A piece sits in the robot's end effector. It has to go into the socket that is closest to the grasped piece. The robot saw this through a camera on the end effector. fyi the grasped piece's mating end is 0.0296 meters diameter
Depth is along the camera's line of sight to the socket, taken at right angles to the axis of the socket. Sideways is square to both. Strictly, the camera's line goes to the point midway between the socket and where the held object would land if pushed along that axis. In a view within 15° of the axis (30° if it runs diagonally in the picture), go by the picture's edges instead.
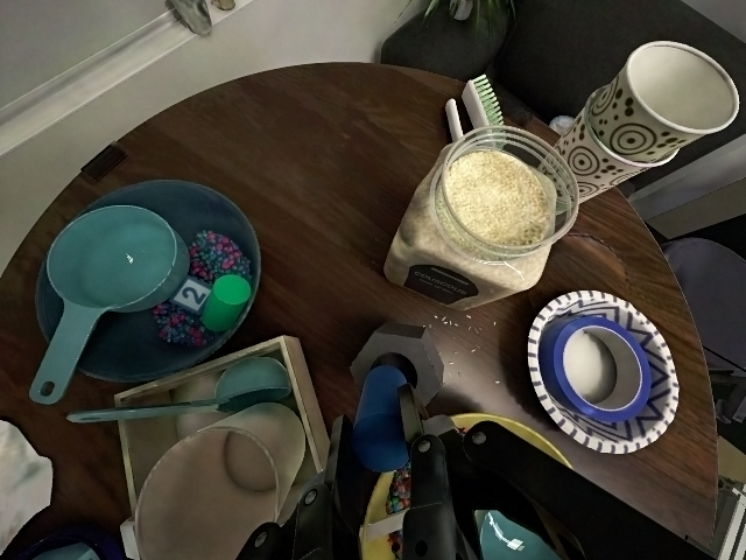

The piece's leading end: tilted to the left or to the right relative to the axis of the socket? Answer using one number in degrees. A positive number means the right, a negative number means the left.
-11
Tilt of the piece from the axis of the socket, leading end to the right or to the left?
Left
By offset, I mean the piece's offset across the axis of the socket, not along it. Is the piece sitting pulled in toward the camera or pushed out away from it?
Pushed out away from the camera, 5 mm.
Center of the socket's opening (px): (393, 376)
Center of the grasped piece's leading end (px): (385, 385)
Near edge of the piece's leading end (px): (396, 367)
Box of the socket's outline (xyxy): [370, 352, 417, 400]
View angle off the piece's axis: 25°
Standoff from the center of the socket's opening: 0.7 cm
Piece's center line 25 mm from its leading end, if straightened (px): (376, 402)
